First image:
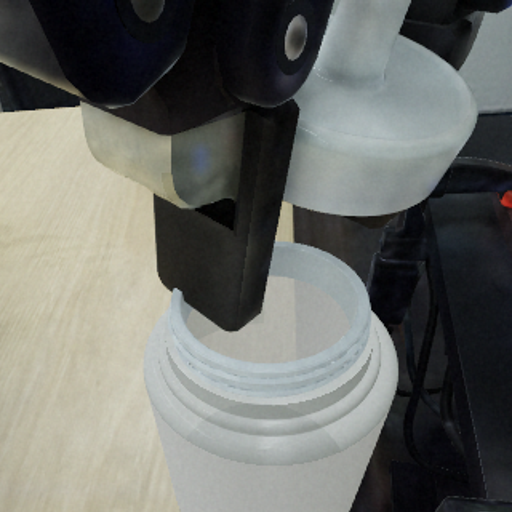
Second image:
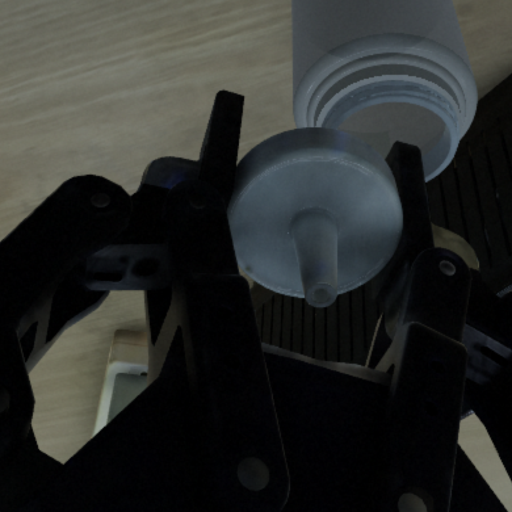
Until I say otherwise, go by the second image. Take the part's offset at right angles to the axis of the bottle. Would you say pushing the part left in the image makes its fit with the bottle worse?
Yes

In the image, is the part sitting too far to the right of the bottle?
No

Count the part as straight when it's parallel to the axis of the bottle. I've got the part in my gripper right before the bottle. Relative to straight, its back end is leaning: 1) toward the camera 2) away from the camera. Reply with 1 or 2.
1

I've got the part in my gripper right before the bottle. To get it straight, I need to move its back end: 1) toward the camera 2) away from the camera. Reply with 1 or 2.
2

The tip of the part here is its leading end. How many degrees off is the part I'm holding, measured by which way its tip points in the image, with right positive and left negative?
-3°

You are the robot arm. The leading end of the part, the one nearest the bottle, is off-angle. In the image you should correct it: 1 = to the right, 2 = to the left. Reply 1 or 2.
1

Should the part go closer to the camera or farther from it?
Farther

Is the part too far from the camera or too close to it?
Too close to the camera, by 3 mm.

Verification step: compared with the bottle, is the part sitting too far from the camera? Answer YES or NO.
NO
